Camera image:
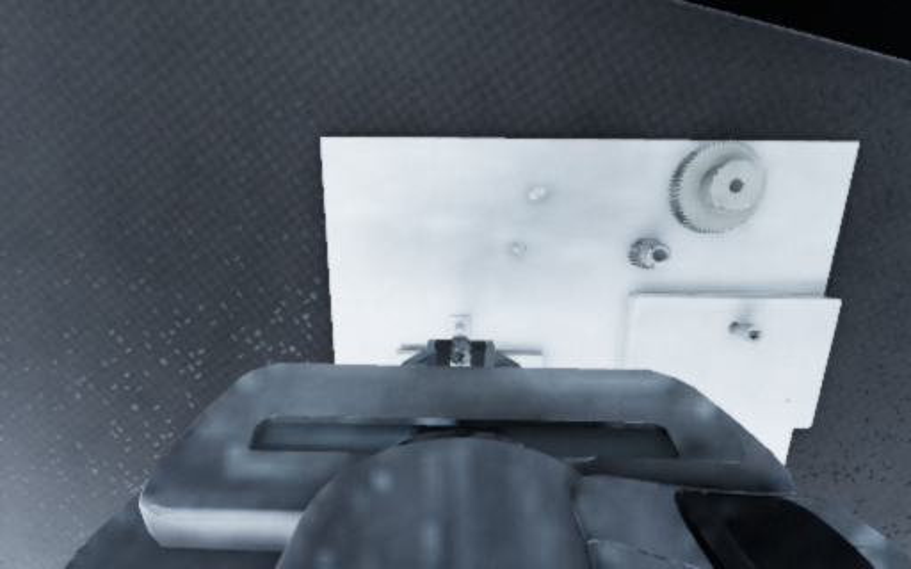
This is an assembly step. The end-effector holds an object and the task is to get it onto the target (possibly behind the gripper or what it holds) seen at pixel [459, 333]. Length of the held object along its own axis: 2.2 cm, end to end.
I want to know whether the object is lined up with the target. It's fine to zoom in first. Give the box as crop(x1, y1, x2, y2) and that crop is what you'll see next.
crop(380, 260, 560, 440)
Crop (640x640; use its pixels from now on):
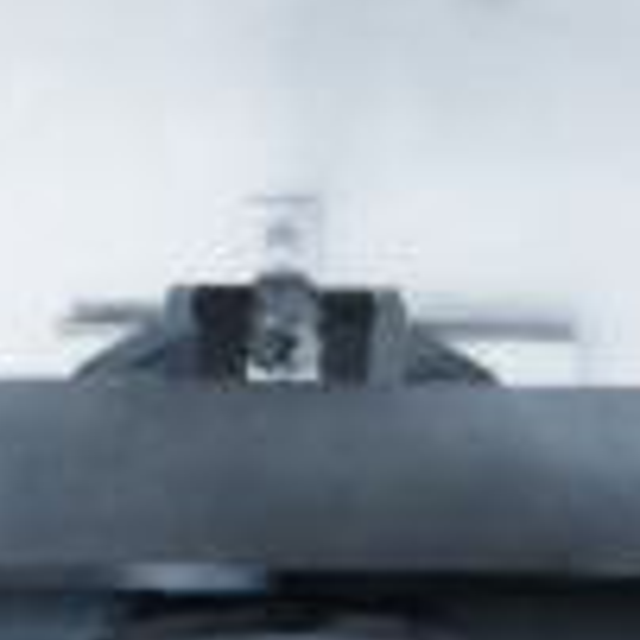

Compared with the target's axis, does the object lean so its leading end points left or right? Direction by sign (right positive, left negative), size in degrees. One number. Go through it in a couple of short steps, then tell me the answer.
Leading end at (283, 299)
20 mm back along its center line: (283, 368)
If it were straight, that would be at (285, 342)
The difference has a component of 2.6 px left
At about 5.81 px/mm, that's 2.6 / 5.81 = 0.4 mm
Its tail end leans asin(0.4 / 20) = 1° that way, so its leading end points right
Answer: 1

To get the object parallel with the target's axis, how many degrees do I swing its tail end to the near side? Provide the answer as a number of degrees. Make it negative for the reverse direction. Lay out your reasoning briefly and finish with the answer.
Leading end at (283, 299)
20 mm back along its center line: (283, 368)
If it were straight, that would be at (285, 342)
The difference has a component of 28.1 px to the far side
At about 5.46 px/mm, that's 28.1 / 5.46 = 5.1 mm
Its tail end leans asin(5.1 / 20) = 15° that way, so its leading end points to the near side
Answer: 15
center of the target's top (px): (281, 263)
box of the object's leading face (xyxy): [244, 266, 322, 330]
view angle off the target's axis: 20 deg
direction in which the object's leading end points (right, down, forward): [0.02, -0.43, 0.90]

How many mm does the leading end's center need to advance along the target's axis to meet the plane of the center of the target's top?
Can't tell exactly at this size: probably 12 to 36 mm. A closer look would help.
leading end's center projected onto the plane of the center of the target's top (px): (282, 264)
